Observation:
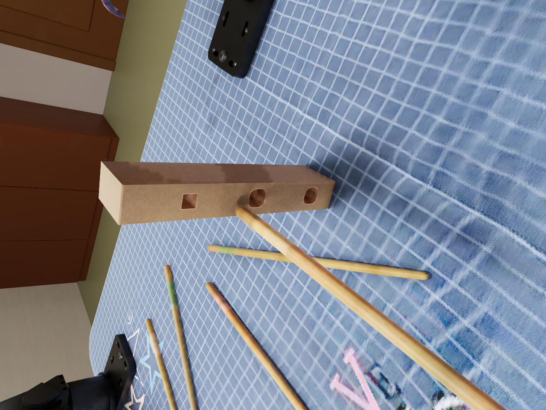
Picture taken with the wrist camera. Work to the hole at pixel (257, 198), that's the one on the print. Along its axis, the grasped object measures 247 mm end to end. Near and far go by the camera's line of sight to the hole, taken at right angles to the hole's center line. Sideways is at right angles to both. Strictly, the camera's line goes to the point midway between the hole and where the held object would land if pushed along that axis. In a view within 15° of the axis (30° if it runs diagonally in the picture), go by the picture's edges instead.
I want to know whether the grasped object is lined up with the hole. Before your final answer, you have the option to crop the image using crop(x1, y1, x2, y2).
crop(150, 140, 290, 280)
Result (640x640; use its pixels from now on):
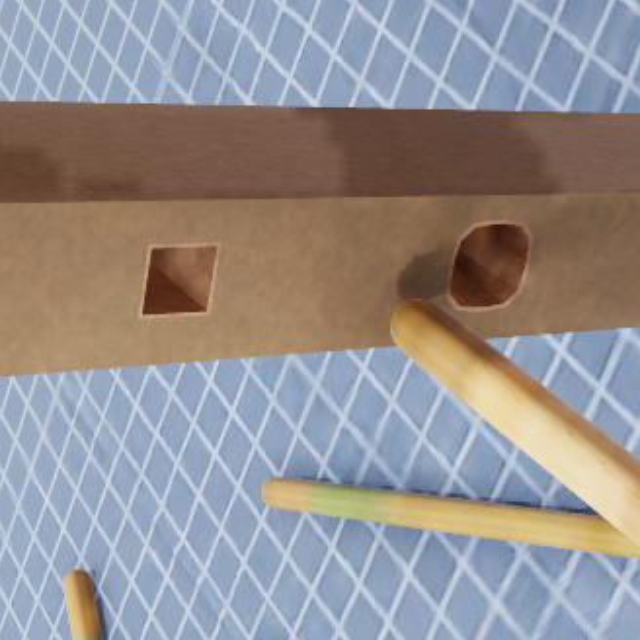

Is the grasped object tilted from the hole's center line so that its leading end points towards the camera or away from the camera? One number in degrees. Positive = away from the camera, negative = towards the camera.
+0.8

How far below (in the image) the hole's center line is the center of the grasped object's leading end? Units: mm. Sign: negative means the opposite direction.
+12.3

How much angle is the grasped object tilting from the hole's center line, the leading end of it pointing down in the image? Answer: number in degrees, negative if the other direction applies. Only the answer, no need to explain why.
-1.0

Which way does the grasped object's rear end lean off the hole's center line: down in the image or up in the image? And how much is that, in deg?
down, 1.0 degrees

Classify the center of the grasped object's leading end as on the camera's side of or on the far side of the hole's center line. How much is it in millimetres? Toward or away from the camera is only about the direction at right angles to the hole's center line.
camera's side, 14.6 mm

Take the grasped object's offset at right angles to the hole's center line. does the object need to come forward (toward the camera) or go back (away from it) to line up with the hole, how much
back, 14.6 mm
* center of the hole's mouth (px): (490, 265)
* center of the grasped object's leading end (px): (406, 316)
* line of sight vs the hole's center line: 42.6 degrees
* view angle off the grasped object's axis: 40.6 degrees
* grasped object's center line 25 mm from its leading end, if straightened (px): (513, 397)
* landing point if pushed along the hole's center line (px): (374, 292)
